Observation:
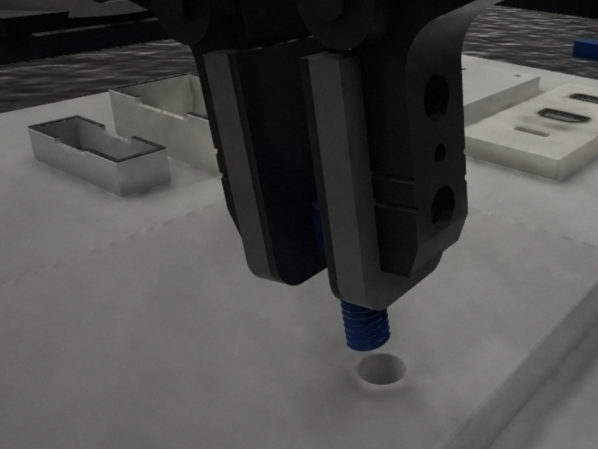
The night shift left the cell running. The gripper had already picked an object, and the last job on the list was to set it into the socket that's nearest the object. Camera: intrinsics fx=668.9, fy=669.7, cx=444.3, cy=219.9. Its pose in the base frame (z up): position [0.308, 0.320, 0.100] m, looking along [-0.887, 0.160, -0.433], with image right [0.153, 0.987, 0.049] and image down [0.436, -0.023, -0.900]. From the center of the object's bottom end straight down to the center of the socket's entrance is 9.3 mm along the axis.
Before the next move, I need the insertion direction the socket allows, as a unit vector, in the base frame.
[0.00, 0.00, -1.00]
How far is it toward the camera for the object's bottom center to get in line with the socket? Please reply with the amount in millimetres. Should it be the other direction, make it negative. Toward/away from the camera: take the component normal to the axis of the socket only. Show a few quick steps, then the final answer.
Bottom at (368, 340), socket at (382, 367)
Gap along the axis ≈ 9.3 mm
Pushed straight in, it lands at (368, 382)
Its miss has a component of 14.5 px toward the camera
Scale that way ≈ 3.48 px/mm
Offset = 14.5 / 3.48 = 4.2 mm
Answer: -4.2
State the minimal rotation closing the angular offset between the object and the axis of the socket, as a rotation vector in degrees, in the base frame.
[-7, 5, 0]
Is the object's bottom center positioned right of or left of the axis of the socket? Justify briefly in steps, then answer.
Bottom at (368, 340), socket at (382, 367)
Gap along the axis ≈ 9.3 mm
Pushed straight in, it lands at (368, 382)
Its miss has a component of 13.4 px left
Scale that way ≈ 5.43 px/mm
Offset = 13.4 / 5.43 = 2.5 mm
Answer: Left
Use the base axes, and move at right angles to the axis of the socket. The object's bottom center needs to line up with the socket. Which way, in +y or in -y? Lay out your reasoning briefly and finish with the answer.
Move right ≈ 2.5 mm, along [0.07, 1.00, 0.00]
Move away from the camera ≈ 4.2 mm, along [-1.00, 0.07, 0.00]
y: 2.5 × 1.0 + 4.2 × 0.07 = 2.8 mm
Answer: +y
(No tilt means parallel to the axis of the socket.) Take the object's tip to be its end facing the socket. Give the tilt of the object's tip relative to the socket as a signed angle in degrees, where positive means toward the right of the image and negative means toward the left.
+7°
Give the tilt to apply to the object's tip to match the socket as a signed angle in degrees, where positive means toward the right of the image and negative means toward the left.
-7°
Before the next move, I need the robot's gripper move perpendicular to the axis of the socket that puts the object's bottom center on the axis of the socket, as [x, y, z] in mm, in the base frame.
[-4.0, 2.7, 0.0]
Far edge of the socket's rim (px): (382, 352)
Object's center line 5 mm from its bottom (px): (365, 315)
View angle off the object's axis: 59 degrees
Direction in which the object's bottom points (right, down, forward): [0.08, 0.93, 0.37]
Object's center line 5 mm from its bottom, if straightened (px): (368, 316)
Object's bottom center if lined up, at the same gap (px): (382, 326)
